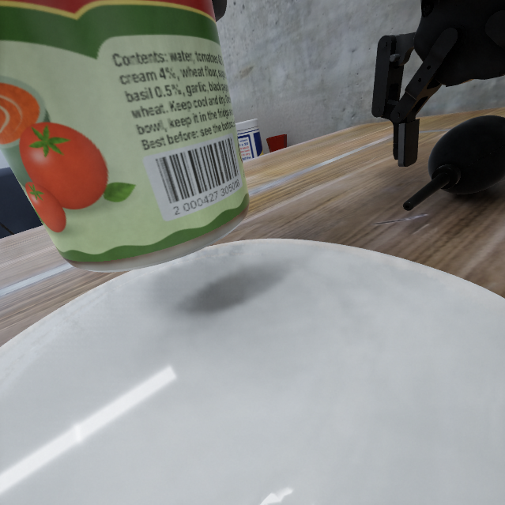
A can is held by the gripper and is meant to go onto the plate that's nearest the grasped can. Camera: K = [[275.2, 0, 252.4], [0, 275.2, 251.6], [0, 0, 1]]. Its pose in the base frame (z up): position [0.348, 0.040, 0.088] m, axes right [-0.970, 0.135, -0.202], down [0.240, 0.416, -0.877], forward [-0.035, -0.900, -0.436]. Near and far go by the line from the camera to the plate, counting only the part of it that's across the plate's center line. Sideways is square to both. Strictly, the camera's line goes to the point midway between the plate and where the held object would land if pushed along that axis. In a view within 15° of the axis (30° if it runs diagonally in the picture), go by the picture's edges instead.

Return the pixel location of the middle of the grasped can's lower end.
(164, 227)
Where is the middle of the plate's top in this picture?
(171, 333)
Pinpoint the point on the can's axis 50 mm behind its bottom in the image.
(109, 70)
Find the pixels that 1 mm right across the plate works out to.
3.2
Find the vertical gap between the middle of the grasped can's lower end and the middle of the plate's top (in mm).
28.9 mm
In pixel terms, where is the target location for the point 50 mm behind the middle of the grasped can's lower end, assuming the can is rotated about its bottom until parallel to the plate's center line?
(106, 72)
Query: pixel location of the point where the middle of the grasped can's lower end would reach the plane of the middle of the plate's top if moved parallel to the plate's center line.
(188, 291)
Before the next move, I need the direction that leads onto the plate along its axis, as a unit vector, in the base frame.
[0.00, 0.00, -1.00]
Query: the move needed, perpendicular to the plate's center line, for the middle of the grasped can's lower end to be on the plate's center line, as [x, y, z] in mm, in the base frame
[3.8, 24.7, 0.0]
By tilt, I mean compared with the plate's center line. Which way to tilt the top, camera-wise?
Away from the camera.
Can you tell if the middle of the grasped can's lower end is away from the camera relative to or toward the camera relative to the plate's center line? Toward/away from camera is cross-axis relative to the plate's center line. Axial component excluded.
Away
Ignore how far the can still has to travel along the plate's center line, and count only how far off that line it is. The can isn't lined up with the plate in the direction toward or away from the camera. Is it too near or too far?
Too far
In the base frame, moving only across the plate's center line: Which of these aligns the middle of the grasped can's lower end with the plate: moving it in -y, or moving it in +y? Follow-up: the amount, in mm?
+y, 24.7 mm
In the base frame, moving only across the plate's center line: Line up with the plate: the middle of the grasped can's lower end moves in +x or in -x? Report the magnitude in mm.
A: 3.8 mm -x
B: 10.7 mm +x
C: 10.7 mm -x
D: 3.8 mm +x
D
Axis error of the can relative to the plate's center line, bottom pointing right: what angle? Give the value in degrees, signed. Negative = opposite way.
-0.8
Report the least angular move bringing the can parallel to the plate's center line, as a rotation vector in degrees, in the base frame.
[1, 1, 0]
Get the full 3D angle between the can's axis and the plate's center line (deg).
1.8 degrees
